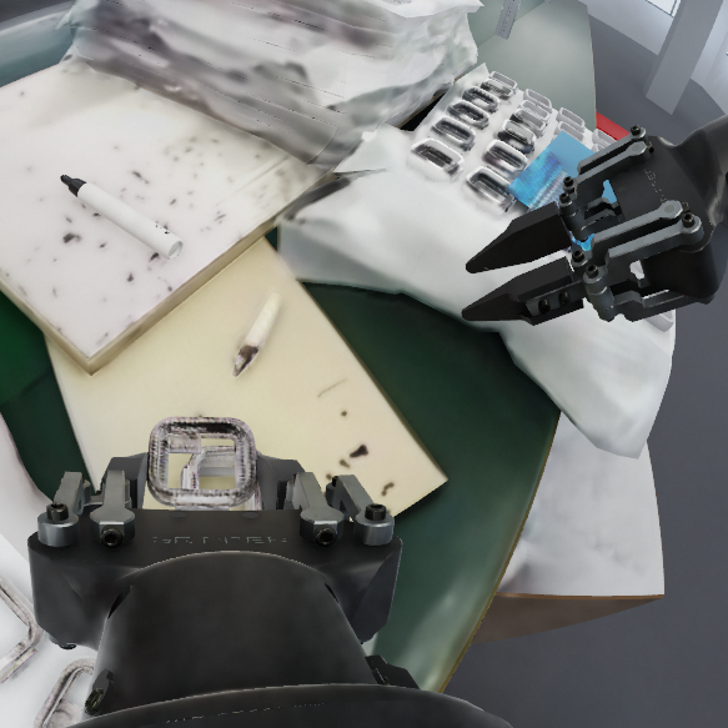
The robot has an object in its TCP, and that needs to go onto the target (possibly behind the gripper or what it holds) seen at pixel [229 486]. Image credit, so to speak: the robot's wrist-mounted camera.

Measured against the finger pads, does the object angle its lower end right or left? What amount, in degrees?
0°
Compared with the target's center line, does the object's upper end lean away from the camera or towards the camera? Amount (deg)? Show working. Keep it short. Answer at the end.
If it were straight, the object would be seen about 21° from end-on
It's seen about 27° from end-on
Its upper end leans 27 - 21 = 6° away from the camera, so its lower end points towards the camera
Answer: Away, 6°
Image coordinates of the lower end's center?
(201, 466)
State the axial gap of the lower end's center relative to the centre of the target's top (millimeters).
26.6 mm
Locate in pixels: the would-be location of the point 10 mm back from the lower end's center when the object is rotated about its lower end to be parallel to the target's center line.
(203, 458)
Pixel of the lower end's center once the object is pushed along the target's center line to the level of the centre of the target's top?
(198, 484)
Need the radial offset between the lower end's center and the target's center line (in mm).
16.1 mm
